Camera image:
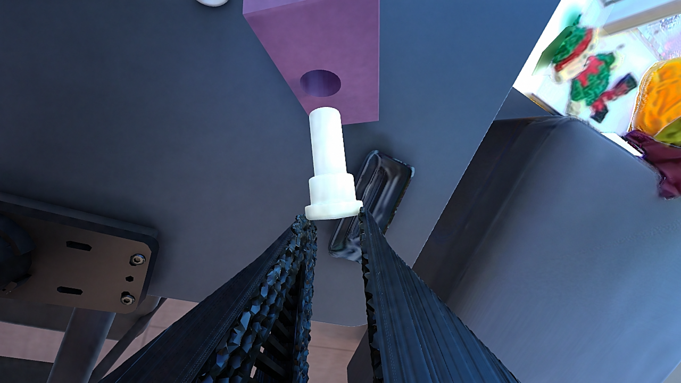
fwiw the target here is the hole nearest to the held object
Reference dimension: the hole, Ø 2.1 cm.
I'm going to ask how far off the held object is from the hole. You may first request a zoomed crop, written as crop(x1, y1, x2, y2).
crop(180, 20, 430, 270)
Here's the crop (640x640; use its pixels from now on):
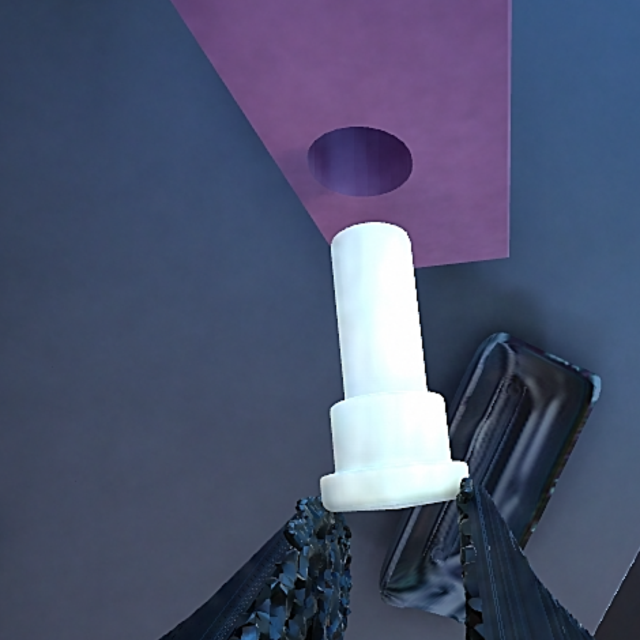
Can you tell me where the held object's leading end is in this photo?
(370, 240)
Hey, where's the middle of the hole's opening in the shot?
(360, 165)
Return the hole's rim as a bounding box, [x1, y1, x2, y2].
[307, 126, 412, 196]
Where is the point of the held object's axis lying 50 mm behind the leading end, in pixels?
(397, 501)
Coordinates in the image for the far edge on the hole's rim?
(361, 197)
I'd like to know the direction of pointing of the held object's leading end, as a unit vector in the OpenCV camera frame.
[-0.11, -0.99, 0.12]
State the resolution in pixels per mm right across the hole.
5.0
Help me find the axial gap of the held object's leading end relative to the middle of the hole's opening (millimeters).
17.5 mm
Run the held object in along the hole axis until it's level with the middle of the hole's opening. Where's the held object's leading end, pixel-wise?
(368, 158)
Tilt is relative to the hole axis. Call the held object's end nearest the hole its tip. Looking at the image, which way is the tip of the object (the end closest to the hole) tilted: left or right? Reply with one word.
left
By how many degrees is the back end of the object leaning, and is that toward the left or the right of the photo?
5°, toward the right.
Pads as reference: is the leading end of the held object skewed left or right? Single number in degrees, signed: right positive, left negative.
-1
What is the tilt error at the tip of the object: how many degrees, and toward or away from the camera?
2° toward the camera
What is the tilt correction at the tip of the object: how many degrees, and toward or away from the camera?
2° away from the camera
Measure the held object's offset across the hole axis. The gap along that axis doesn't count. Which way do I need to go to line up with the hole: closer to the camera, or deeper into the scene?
Deeper into the scene.
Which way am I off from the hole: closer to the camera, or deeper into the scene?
Closer to the camera.
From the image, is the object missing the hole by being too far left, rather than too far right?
No
